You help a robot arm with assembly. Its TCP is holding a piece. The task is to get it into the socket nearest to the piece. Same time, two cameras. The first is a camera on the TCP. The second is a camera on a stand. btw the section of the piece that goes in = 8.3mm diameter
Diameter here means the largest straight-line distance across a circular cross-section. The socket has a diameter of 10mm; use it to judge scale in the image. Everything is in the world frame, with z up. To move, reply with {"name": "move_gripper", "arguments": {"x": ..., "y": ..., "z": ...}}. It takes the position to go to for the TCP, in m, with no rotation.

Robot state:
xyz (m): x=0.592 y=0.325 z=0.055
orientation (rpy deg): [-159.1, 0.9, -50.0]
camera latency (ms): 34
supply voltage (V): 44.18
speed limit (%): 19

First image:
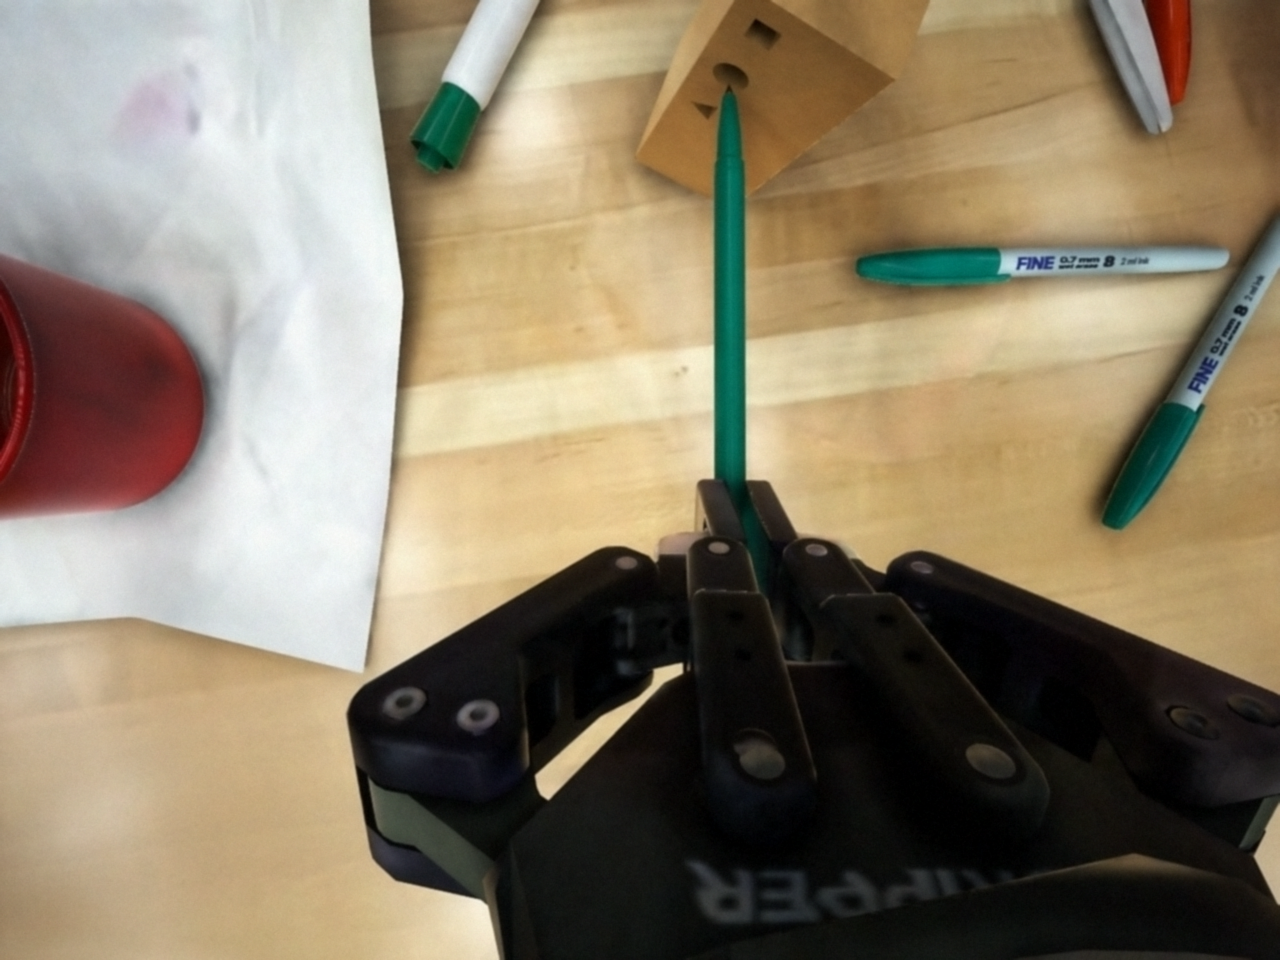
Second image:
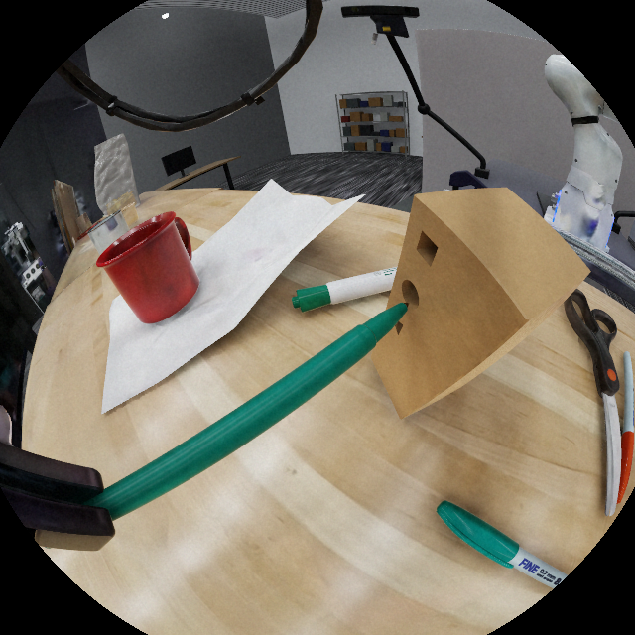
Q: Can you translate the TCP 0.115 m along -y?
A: {"name": "move_gripper", "arguments": {"x": 0.592, "y": 0.210, "z": 0.055}}
